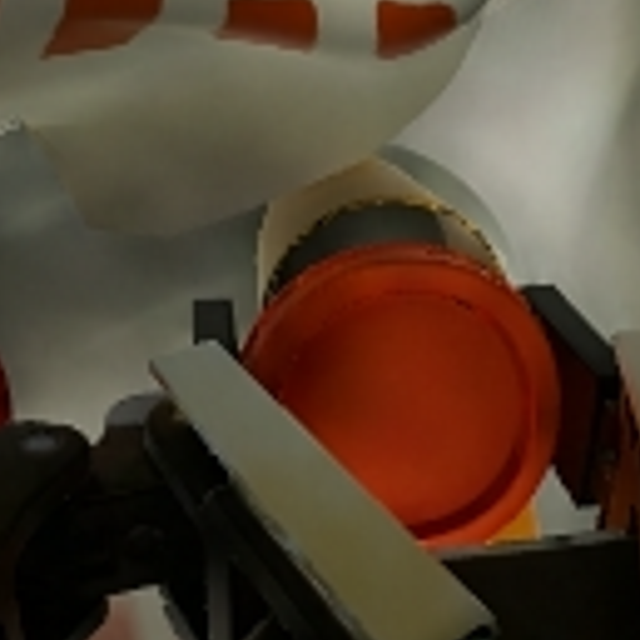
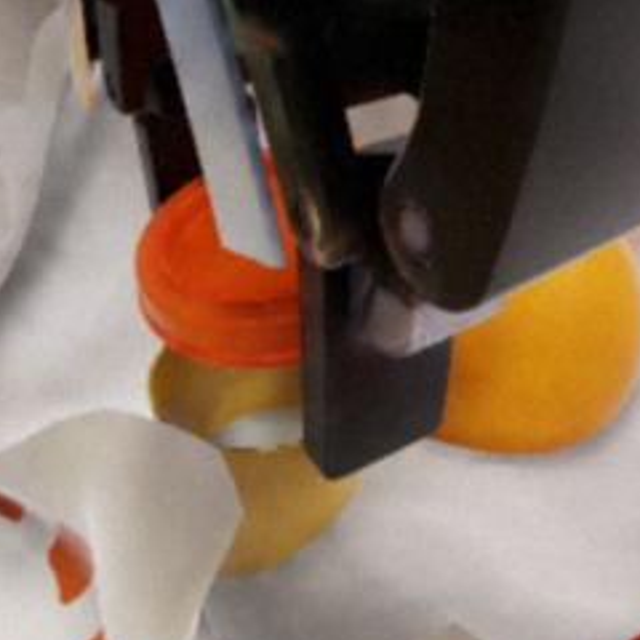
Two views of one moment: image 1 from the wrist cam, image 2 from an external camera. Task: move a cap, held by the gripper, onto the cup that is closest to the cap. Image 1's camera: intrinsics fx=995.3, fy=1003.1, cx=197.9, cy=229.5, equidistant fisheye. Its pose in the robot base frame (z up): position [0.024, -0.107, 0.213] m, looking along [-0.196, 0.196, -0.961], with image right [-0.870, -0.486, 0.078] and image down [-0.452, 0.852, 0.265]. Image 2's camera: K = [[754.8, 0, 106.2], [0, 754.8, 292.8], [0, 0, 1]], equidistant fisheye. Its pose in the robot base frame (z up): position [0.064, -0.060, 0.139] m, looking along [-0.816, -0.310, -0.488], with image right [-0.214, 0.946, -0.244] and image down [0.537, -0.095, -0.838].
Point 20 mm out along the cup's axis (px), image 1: (420, 367)
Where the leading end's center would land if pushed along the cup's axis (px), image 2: (303, 362)
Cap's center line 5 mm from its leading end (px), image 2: (281, 231)

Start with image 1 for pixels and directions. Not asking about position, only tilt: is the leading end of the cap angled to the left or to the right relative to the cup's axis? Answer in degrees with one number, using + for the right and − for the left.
2
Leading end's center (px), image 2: (288, 255)

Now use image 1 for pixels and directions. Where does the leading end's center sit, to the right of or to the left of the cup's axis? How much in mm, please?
Left, 4 mm

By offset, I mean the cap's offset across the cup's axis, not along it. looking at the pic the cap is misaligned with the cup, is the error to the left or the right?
to the left

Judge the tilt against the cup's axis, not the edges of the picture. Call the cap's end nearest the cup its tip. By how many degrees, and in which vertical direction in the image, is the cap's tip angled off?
7° down

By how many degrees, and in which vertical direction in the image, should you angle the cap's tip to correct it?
7° up
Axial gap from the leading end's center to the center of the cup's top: 22 mm
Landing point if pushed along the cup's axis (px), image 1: (364, 353)

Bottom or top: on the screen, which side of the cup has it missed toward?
bottom

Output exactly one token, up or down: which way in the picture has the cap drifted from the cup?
down
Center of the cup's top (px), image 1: (388, 322)
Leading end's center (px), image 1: (396, 407)
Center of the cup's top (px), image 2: (265, 362)
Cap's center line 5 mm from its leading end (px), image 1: (404, 417)
